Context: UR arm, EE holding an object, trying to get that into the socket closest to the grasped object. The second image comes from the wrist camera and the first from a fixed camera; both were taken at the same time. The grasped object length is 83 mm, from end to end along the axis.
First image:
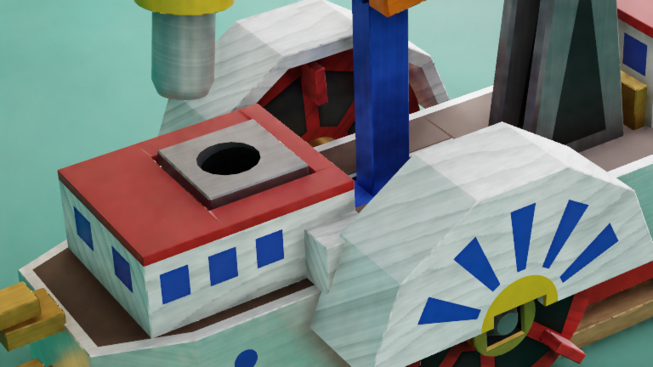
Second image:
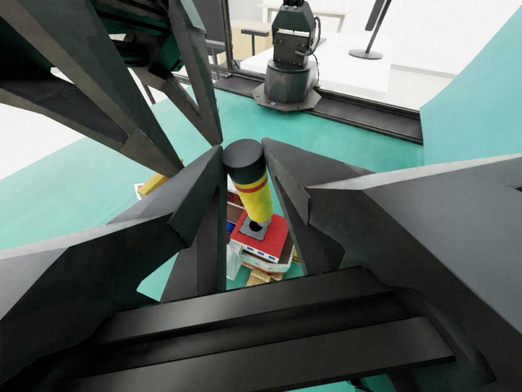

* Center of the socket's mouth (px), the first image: [228, 158]
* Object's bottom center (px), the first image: [182, 91]
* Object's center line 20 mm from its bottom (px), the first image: [184, 5]
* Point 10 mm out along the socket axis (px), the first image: [225, 120]
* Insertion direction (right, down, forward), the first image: [0.04, 0.85, 0.53]
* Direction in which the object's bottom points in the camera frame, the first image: [-0.05, 0.92, 0.38]
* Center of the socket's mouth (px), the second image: [256, 225]
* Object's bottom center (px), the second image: [264, 221]
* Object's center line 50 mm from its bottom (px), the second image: [254, 189]
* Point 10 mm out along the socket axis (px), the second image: [256, 220]
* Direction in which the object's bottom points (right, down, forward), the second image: [0.16, 0.56, 0.82]
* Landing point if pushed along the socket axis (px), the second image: [263, 229]
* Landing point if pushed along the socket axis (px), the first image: [189, 167]
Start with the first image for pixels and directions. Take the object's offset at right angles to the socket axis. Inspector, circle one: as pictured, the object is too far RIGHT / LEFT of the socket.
Left
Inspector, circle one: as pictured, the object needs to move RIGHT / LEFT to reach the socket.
Right
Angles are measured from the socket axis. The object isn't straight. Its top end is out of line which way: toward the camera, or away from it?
away
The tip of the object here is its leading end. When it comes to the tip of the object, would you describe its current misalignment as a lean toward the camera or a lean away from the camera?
Toward
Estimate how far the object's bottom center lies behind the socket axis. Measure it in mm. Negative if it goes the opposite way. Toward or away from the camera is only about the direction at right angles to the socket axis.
-2
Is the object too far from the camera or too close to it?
Too close to the camera, by 2 mm.
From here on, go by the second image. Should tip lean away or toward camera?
toward
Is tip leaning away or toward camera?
away
